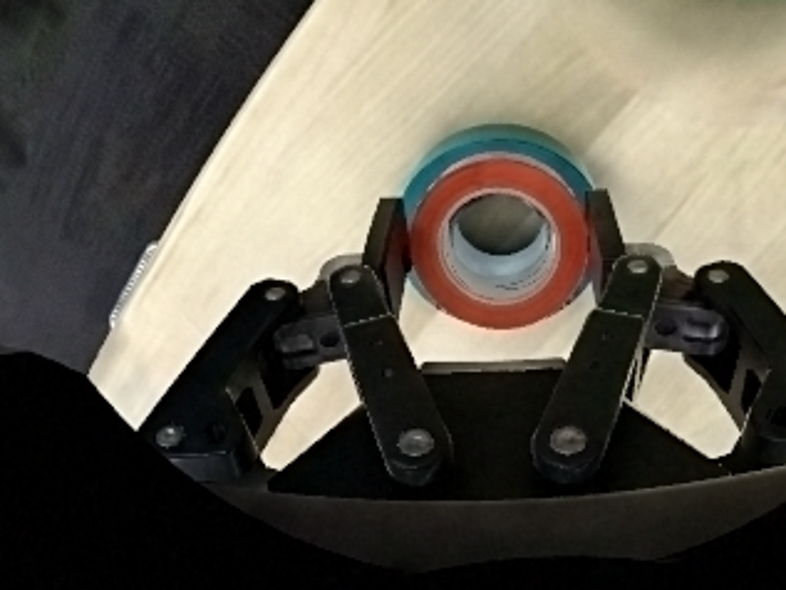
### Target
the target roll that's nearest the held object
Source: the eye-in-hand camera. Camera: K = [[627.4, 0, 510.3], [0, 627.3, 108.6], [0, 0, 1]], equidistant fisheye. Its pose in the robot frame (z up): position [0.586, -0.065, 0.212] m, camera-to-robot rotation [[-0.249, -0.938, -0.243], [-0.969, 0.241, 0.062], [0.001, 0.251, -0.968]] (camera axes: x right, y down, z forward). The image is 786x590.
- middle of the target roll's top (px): (499, 241)
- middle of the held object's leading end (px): (499, 231)
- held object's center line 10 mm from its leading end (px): (499, 238)
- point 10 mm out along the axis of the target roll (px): (499, 254)
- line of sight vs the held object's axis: 14°
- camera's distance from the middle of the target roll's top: 21.4 cm
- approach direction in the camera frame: [0.00, -0.25, 0.97]
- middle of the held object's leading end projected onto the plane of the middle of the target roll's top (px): (500, 219)

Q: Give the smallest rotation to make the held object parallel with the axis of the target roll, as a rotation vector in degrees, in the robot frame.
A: [-3, -12, 0]

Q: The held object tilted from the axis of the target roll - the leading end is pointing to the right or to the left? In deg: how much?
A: 1° right

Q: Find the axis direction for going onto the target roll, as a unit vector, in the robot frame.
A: [0.00, 0.00, -1.00]

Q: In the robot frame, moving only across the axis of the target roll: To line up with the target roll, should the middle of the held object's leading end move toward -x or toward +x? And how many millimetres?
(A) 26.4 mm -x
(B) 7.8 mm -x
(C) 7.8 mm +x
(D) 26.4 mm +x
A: B

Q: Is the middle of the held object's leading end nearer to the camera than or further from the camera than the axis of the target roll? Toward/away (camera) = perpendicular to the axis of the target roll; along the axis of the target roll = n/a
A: nearer

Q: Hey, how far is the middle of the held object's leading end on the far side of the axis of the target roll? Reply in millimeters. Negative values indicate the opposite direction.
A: -8.2

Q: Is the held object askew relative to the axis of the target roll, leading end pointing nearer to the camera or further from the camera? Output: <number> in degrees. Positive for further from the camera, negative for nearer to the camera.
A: +12

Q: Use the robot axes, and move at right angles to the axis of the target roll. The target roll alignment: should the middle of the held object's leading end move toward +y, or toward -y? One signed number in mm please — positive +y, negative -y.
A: +2.3
